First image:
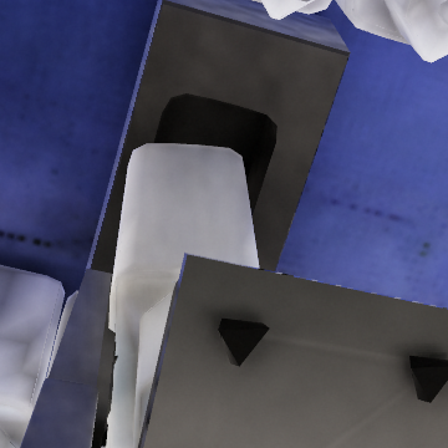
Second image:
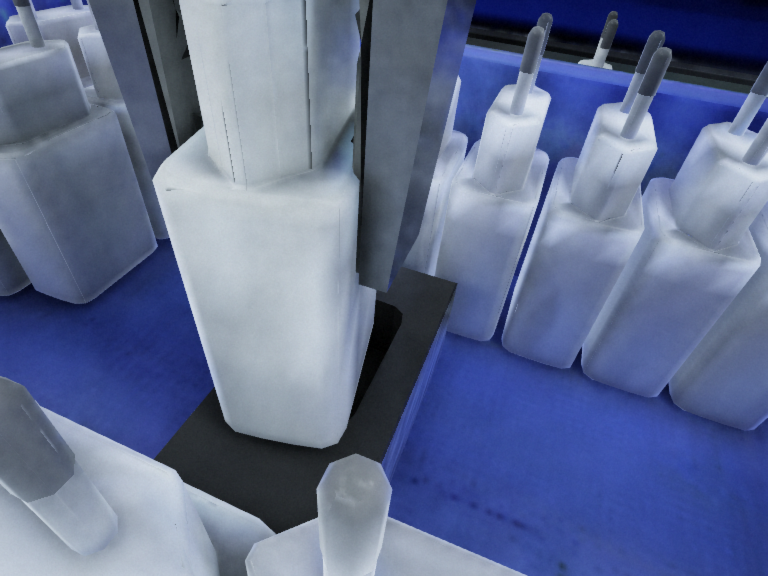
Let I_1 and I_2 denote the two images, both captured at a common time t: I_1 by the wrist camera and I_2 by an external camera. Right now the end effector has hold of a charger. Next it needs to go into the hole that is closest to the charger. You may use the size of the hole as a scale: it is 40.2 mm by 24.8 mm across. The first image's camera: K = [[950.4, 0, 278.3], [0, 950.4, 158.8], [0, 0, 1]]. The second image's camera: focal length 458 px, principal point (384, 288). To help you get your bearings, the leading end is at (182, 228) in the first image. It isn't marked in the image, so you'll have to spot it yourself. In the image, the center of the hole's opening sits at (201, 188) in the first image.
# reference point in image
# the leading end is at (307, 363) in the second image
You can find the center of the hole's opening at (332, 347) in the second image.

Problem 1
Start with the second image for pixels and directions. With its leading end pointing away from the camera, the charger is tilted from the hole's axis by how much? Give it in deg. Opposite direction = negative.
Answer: 1

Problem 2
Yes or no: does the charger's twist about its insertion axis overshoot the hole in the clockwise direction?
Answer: No

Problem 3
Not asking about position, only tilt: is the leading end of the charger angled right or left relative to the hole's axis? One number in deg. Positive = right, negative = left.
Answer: 0

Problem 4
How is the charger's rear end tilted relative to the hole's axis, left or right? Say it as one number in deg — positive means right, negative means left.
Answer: 0

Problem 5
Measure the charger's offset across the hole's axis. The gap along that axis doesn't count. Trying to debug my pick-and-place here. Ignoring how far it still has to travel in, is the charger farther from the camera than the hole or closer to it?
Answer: Closer
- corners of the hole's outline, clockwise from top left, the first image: (169, 87), (284, 118), (230, 282), (121, 257)
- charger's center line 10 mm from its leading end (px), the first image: (182, 250)
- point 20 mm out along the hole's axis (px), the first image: (202, 229)
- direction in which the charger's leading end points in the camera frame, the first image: [-0.09, -0.38, 0.92]
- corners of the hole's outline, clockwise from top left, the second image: (324, 282), (408, 309), (343, 435), (238, 393)
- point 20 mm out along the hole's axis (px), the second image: (332, 284)
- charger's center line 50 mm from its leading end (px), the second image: (294, 153)
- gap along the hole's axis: 0.28 cm
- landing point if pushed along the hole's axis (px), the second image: (308, 371)
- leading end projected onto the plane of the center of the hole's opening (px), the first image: (182, 222)
